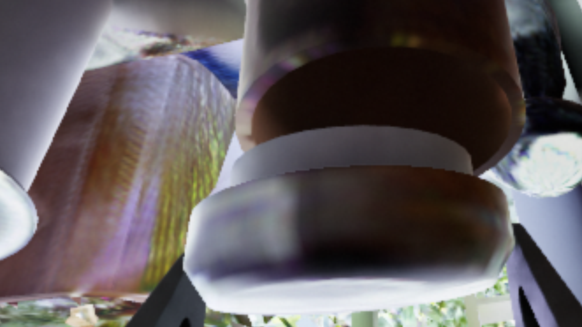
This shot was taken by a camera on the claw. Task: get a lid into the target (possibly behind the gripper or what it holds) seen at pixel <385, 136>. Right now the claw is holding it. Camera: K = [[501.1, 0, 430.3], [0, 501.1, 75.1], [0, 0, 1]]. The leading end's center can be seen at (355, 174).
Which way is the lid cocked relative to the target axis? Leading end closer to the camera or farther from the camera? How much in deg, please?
Closer, 11°
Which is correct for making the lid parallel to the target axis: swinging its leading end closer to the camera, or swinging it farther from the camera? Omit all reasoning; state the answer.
Farther
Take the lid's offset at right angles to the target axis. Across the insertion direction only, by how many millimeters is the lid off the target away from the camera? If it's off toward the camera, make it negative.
+8 mm
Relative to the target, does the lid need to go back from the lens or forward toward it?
Forward toward the lens, 8 mm.
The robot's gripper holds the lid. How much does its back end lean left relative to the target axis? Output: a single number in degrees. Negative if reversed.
0
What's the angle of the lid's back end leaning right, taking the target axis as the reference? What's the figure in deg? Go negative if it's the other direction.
0
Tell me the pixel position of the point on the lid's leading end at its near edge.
(350, 125)
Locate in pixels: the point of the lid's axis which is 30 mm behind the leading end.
(357, 288)
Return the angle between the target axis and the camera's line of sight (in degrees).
56°
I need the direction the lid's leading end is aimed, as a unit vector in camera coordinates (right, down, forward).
[-0.09, -0.86, 0.50]
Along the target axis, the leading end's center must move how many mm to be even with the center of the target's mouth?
7 mm
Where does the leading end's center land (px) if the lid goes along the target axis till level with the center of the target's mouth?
(355, 153)
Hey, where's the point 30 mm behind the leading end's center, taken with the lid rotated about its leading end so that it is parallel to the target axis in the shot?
(356, 282)
